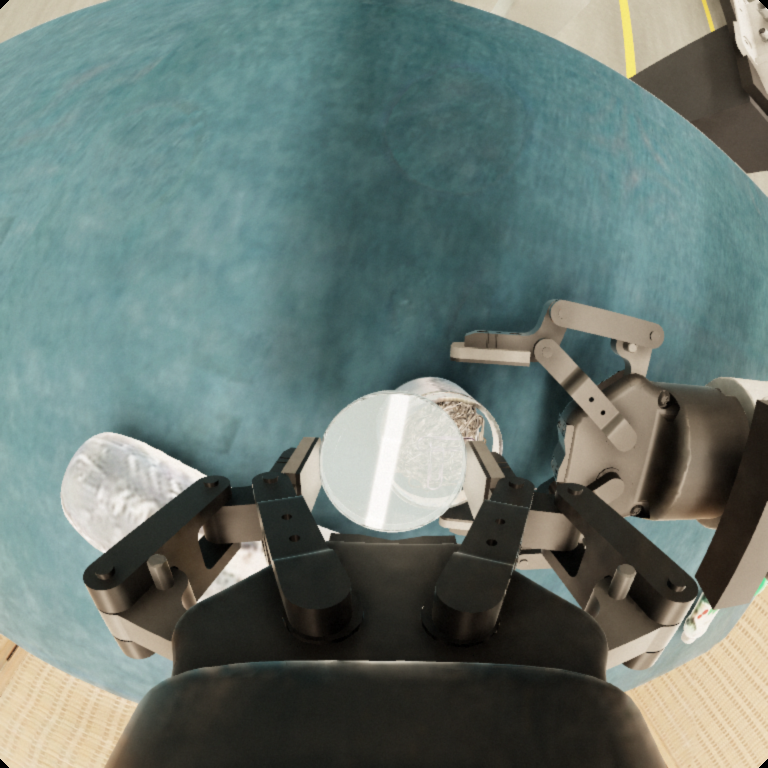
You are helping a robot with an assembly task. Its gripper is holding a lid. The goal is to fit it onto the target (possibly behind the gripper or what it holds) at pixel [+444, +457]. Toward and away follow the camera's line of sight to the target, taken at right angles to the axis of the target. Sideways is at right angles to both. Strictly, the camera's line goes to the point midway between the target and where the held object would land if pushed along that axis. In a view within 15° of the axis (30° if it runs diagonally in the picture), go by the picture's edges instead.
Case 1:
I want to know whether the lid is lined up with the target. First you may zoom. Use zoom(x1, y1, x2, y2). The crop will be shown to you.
zoom(220, 310, 600, 690)
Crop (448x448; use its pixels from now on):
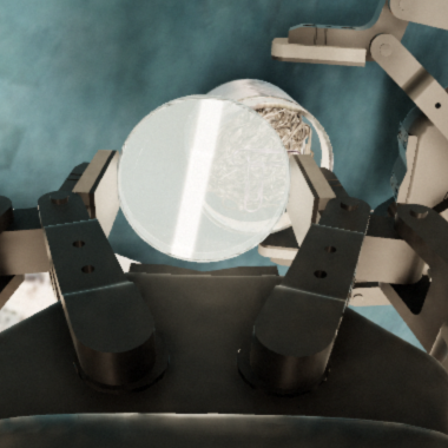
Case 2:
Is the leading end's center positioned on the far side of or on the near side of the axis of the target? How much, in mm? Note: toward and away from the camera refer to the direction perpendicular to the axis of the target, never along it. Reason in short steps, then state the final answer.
Leading end at (203, 178), target at (265, 173)
Gap along the axis ≈ 6.6 mm
Pushed straight on, it lands at (201, 170)
Its miss has a component of 28.4 px to the near side
Scale that way ≈ 2.31 px/mm
Offset = 28.4 / 2.31 = 12.3 mm
Answer: 12.3 mm to the near side
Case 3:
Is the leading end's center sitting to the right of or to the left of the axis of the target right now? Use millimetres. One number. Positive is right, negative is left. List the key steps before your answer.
Leading end at (203, 178), target at (265, 173)
Gap along the axis ≈ 6.6 mm
Pushed straight on, it lands at (201, 170)
Its miss has a component of 57.2 px left
Scale that way ≈ 2.63 px/mm
Offset = 57.2 / 2.63 = 21.7 mm
Answer: -21.7
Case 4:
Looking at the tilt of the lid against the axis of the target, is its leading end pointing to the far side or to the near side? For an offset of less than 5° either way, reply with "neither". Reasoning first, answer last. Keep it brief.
Leading end at (203, 178)
10 mm back along its center line: (203, 187)
If it were straight, that would be at (207, 191)
The difference has a component of 4.4 px to the near side
At about 2.57 px/mm, that's 4.4 / 2.57 = 1.7 mm
Its rear end leans asin(1.7 / 10) = 10° that way, so its leading end points to the far side
Answer: far side
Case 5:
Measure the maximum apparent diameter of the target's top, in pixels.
146
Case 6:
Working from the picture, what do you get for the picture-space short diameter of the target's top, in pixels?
127
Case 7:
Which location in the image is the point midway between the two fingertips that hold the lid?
(204, 180)
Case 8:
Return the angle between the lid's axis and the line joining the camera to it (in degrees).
19
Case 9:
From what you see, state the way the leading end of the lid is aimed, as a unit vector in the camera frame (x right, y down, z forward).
[0.02, -0.12, 0.99]
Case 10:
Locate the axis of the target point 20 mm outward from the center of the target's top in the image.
(279, 198)
